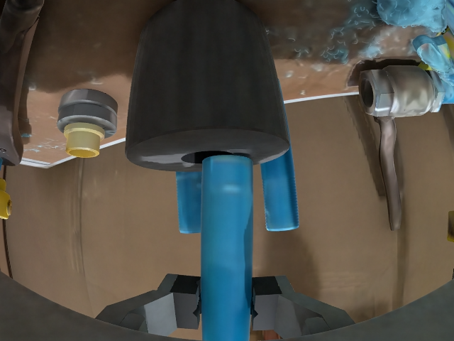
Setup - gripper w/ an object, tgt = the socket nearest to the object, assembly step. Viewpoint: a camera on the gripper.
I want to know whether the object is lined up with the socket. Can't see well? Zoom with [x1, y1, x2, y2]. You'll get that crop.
[130, 50, 390, 310]
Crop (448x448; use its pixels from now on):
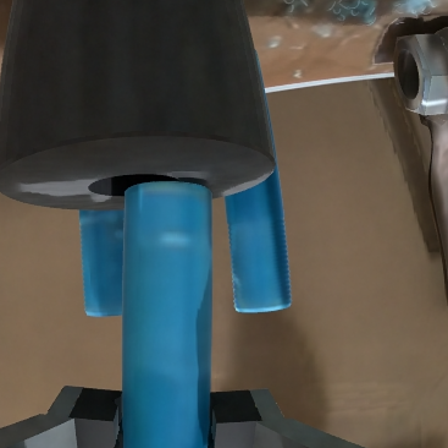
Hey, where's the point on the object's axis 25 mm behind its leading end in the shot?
(167, 294)
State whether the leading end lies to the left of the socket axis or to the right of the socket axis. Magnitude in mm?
Right, 8.2 mm
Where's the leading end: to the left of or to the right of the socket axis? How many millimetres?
Right, 8.2 mm
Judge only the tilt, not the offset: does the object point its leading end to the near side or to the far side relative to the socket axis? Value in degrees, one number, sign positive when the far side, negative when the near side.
+1
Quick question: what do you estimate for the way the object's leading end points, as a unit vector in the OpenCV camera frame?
[0.01, -0.98, 0.19]
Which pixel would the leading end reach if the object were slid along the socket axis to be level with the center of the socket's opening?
(168, 186)
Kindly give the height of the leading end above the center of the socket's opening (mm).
1.4 mm
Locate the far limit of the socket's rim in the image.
(137, 195)
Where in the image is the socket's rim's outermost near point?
(131, 174)
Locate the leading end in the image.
(168, 192)
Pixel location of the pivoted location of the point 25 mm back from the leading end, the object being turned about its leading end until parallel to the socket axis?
(176, 293)
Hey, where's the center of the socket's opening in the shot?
(134, 186)
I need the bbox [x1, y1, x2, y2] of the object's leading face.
[125, 180, 212, 200]
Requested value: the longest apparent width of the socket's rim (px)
92 px
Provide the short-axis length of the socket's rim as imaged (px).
22 px
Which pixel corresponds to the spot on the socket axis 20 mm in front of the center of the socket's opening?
(139, 269)
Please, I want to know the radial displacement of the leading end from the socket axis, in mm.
8.6 mm
